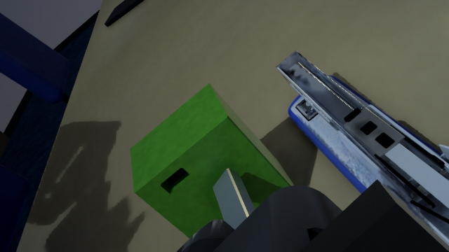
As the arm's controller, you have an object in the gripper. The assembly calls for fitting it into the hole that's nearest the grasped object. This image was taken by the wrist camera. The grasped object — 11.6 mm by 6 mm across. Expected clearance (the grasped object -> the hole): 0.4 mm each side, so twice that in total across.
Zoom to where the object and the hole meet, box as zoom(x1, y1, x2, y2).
zoom(100, 42, 310, 252)
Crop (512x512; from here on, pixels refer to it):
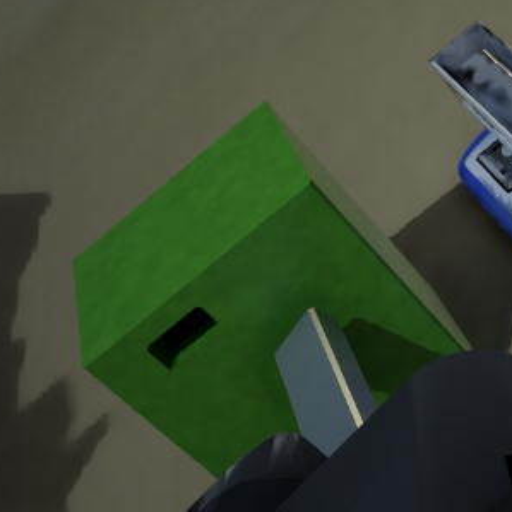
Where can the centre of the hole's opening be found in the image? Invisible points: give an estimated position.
(184, 338)
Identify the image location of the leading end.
(304, 338)
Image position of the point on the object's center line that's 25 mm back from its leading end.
(340, 427)
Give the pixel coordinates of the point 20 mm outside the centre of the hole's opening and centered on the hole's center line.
(201, 406)
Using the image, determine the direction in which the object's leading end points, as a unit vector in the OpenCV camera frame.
[-0.22, -0.44, 0.87]
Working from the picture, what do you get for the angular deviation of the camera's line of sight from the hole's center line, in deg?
33 degrees
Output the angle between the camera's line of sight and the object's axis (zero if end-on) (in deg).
36 degrees
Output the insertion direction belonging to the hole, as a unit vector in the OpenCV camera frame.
[-0.23, -0.43, 0.87]
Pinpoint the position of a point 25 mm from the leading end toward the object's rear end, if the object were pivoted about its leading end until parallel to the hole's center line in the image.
(342, 425)
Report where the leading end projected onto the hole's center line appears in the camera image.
(187, 353)
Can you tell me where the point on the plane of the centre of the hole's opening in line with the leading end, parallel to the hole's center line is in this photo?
(298, 324)
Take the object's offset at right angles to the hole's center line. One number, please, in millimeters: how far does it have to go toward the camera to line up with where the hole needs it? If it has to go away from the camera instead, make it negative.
+5.1 mm
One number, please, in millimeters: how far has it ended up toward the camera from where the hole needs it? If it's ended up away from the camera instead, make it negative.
-5.1 mm
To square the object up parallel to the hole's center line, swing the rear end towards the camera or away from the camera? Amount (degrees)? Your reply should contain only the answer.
0 degrees
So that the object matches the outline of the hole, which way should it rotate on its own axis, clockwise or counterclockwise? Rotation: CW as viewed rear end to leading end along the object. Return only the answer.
Clockwise
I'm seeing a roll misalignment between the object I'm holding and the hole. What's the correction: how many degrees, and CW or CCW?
17° CW
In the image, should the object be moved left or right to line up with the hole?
Left
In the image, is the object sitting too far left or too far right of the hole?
Right
